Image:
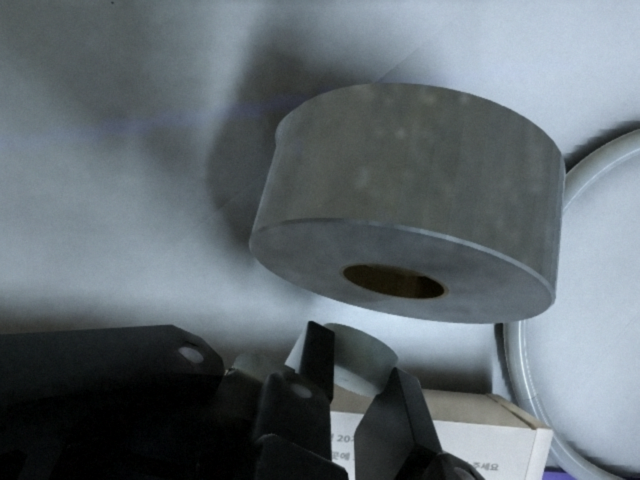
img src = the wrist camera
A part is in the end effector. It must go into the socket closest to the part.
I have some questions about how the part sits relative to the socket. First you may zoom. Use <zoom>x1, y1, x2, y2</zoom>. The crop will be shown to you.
<zoom>230, 230, 480, 480</zoom>
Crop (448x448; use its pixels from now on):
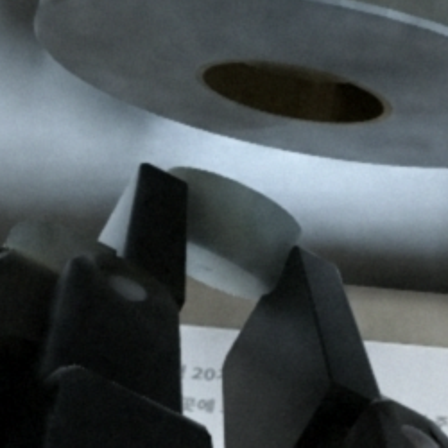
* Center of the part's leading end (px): [232, 204]
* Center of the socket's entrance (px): [291, 94]
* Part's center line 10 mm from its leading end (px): [205, 266]
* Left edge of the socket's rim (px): [202, 76]
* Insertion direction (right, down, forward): [0.22, -0.92, 0.32]
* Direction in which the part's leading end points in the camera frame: [0.42, -0.80, 0.43]
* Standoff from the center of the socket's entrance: 14 mm
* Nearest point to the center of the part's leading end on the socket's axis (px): [272, 195]
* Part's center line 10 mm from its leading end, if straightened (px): [218, 273]

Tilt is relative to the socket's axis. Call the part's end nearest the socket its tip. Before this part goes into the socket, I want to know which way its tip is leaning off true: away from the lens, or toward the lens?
Away from the lens

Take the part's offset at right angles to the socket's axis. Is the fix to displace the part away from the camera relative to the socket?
No

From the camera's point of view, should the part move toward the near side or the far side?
Toward the near side.

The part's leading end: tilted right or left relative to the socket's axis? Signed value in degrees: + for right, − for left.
11.5

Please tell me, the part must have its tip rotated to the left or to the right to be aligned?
To the left.

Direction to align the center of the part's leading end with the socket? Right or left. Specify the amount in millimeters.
Right, 5 mm

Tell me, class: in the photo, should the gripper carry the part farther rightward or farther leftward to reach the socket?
It should carry it farther rightward.
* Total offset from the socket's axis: 16 mm
